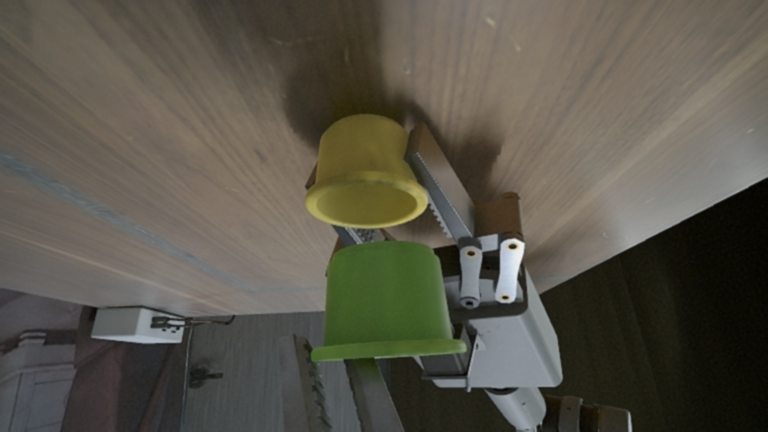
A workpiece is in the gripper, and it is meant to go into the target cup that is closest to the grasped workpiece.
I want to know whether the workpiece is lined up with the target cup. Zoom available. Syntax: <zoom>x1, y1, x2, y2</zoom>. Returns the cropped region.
<zoom>140, 42, 530, 432</zoom>
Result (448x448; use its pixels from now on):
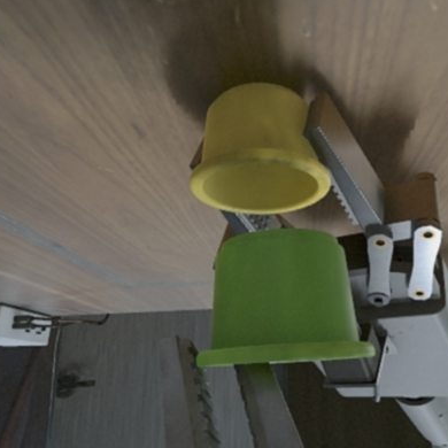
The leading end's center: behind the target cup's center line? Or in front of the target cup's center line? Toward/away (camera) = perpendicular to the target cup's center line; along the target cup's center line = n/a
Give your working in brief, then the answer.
Leading end at [279, 245], target cup at [260, 190]
Gap along the axis ≈ 29.9 mm
Pushed straight in, it lands at [275, 160]
Its miss has a component of 29.1 px toward the viewer
Scale that way ≈ 1.17 px/mm
Offset = 29.1 / 1.17 = 24.9 mm
So: in front
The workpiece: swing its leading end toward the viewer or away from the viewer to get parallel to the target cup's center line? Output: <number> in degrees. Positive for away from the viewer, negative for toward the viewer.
+1
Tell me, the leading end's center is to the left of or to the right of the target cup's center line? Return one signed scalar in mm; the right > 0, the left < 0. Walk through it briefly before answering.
Leading end at [279, 245], target cup at [260, 190]
Gap along the axis ≈ 29.9 mm
Pushed straight in, it lands at [275, 160]
Its miss has a component of 16.3 px to the right
Scale that way ≈ 2.74 px/mm
Offset = 16.3 / 2.74 = 5.9 mm
So: +5.9
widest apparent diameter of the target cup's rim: 115 px
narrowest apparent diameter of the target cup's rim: 46 px
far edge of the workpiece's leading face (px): [278, 258]
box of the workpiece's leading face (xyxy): [221, 227, 337, 259]
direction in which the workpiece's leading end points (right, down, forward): [-0.06, -0.93, 0.36]
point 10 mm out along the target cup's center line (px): [261, 214]
